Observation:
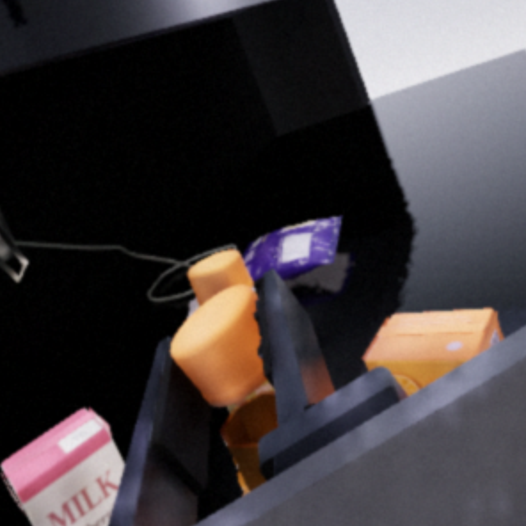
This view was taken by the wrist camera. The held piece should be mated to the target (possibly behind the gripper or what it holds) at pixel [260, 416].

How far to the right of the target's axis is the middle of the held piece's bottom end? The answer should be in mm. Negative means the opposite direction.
2.7
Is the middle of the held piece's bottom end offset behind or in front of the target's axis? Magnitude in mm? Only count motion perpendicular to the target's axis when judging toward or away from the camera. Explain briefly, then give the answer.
Lower end at [247, 365], target at [260, 416]
Gap along the axis ≈ 13.3 mm
Pushed straight on, it lands at [264, 402]
Its miss has a component of 10.7 px away from the viewer
Scale that way ≈ 1.82 px/mm
Offset = 10.7 / 1.82 = 5.9 mm
Final answer: 5.9 mm behind
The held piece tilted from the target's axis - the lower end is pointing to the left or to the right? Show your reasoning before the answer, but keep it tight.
Lower end at [247, 365]
10 mm back along its center line: [227, 340]
If it were straight, that would be at [235, 336]
The difference has a component of 9.0 px to the left
At about 3.43 px/mm, that's 9.0 / 3.43 = 2.6 mm
Its rear end leans asin(2.6 / 10) = 15° that way, so its lower end points to the right
Final answer: right
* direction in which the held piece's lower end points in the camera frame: [0.60, 0.78, 0.19]
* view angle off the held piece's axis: 66 deg
